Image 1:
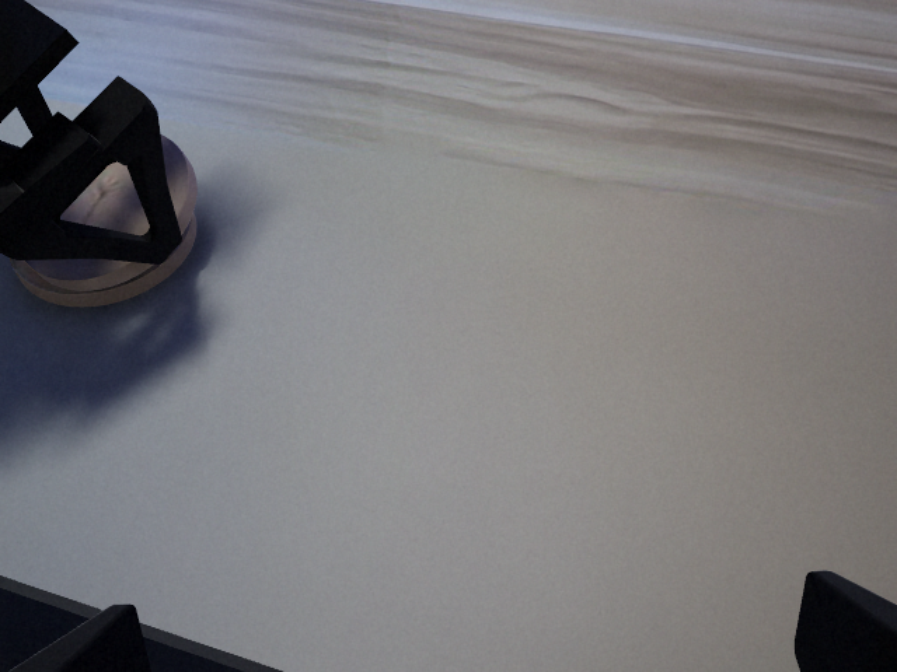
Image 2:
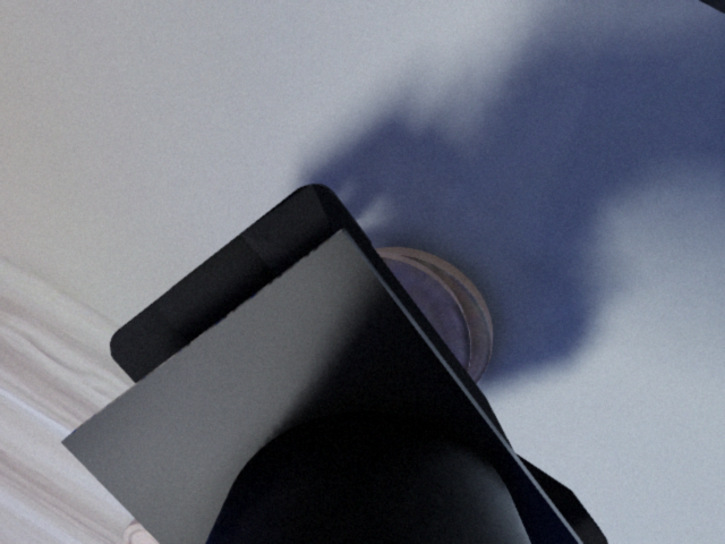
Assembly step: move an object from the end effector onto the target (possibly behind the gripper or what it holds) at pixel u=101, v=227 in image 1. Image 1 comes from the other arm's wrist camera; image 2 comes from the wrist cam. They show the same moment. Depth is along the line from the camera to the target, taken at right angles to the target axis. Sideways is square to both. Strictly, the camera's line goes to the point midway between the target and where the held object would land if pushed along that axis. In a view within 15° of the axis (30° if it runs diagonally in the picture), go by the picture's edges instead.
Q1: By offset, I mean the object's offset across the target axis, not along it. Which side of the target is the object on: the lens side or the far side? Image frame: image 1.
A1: the lens side

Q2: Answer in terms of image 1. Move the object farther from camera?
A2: Yes

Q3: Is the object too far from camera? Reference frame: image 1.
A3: No

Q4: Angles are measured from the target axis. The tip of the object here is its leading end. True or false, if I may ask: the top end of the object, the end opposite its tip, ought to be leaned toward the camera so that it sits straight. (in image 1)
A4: False

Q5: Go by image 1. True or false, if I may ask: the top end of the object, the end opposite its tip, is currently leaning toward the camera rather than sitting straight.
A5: True

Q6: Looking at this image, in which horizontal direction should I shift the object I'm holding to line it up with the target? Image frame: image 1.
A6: To the left.

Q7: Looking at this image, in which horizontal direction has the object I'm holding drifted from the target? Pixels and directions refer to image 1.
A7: To the right.

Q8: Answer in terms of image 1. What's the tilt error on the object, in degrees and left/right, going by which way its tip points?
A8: 14° right

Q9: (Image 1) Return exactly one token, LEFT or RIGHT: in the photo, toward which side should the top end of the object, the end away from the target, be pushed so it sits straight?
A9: RIGHT

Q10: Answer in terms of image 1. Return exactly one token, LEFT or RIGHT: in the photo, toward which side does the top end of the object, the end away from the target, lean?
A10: LEFT
